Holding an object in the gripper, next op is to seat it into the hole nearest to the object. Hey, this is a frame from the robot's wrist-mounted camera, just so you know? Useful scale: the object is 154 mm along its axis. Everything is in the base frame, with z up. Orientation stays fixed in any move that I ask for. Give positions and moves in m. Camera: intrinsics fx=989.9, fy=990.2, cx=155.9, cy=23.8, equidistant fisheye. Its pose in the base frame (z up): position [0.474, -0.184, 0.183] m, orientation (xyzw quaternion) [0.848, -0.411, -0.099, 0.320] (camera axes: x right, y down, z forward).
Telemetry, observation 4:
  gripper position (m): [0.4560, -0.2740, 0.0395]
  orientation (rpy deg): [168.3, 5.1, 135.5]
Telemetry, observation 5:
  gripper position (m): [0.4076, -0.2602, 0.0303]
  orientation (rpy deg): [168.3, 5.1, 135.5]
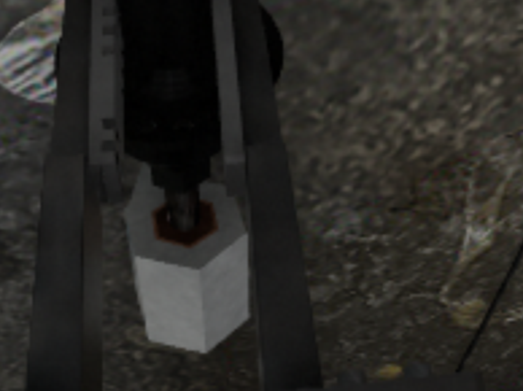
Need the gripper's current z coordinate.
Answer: 0.0303

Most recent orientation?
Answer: [168.3, 5.1, 135.5]
